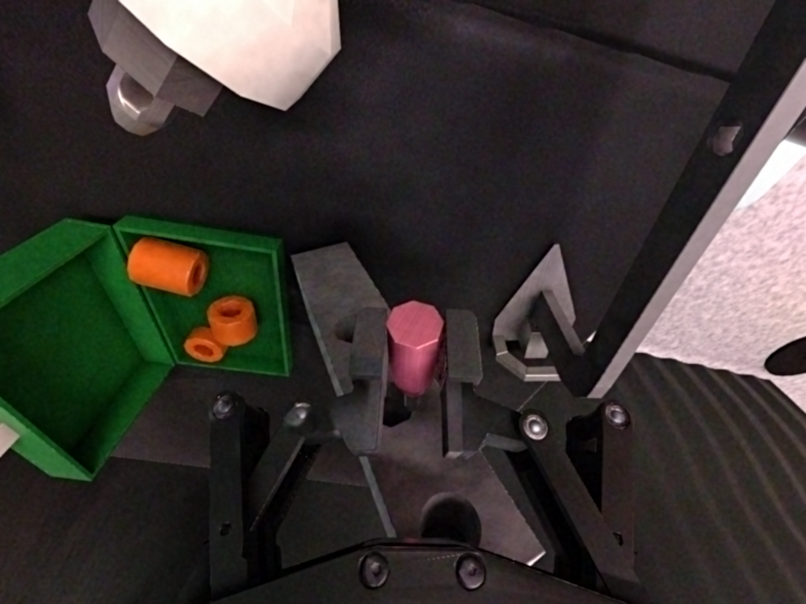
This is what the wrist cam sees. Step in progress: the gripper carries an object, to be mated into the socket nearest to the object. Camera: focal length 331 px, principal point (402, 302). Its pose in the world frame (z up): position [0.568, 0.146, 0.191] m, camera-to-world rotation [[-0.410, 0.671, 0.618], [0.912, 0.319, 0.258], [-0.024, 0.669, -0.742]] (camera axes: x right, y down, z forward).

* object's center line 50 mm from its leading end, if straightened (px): (412, 316)
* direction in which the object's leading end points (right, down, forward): [0.01, 0.63, 0.78]

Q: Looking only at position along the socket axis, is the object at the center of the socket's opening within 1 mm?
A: yes

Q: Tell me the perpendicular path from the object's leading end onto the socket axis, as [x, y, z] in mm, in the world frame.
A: [3.6, -7.7, -2.6]

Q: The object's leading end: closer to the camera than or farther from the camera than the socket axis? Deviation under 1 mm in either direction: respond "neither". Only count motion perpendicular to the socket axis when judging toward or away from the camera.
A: closer
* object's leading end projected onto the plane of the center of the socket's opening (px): (411, 409)

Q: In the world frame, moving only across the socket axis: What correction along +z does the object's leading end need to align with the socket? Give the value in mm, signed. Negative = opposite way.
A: -2.6

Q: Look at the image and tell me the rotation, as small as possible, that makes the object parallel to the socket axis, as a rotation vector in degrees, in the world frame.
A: [4, -8, 1]
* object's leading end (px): (411, 408)
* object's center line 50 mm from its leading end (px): (414, 337)

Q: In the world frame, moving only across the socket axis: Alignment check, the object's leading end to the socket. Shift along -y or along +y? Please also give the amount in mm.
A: -y, 7.7 mm

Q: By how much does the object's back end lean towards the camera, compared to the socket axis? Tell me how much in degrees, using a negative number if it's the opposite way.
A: 9

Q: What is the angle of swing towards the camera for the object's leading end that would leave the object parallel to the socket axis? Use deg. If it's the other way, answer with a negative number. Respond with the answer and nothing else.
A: 9

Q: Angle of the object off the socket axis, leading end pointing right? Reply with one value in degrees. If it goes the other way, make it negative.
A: 0
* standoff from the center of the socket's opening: 0.7 mm
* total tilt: 9°
